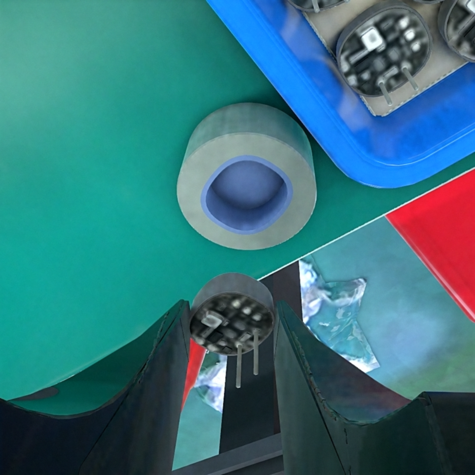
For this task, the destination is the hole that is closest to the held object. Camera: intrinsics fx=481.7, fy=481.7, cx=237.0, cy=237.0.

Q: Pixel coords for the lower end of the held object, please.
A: [232, 302]
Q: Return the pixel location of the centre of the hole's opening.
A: [246, 197]
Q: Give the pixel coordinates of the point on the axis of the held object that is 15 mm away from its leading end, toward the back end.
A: [229, 337]
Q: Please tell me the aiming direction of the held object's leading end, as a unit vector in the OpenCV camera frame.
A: [0.04, -0.58, 0.81]
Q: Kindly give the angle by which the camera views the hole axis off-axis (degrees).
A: 34
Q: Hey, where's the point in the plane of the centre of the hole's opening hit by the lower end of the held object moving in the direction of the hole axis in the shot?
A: [237, 239]
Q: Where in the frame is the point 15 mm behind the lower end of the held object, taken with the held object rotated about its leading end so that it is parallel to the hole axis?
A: [228, 338]
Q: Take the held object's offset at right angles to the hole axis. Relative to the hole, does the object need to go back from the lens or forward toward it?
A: Forward toward the lens, 19.2 mm.
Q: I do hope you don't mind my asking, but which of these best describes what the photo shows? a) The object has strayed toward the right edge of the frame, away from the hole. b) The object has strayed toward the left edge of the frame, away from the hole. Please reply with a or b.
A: b
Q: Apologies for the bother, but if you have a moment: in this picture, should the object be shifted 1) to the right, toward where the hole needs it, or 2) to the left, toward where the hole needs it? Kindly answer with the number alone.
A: 1
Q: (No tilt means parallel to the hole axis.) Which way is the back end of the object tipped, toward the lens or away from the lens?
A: Toward the lens
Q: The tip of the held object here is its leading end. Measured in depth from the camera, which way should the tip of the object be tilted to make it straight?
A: Toward the camera
